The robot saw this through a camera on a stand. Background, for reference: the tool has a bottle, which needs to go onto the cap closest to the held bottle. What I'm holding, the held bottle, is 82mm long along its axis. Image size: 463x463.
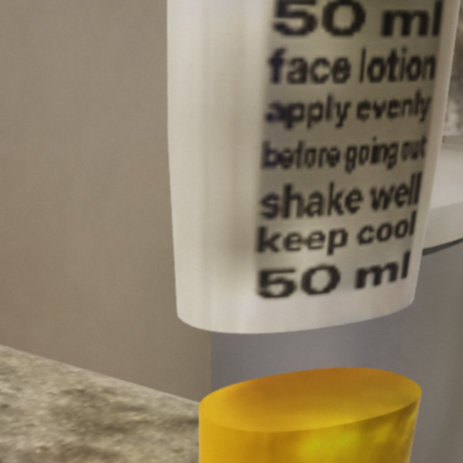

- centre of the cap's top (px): [313, 396]
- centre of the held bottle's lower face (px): [299, 304]
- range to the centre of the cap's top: 14.6 cm
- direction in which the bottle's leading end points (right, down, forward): [-0.02, 0.93, 0.36]
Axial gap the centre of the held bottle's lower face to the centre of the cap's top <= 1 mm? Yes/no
no
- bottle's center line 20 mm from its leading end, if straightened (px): [309, 170]
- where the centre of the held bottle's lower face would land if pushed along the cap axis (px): [291, 401]
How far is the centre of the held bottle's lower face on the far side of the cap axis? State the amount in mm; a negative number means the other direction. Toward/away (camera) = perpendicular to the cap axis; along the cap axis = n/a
-2.6
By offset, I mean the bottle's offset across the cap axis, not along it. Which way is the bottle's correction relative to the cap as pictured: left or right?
Right
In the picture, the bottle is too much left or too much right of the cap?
Too much left
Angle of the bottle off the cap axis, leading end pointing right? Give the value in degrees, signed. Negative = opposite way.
1
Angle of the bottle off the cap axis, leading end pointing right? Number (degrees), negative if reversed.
1
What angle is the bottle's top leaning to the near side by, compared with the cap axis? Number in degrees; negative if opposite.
0
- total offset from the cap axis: 4.3 mm
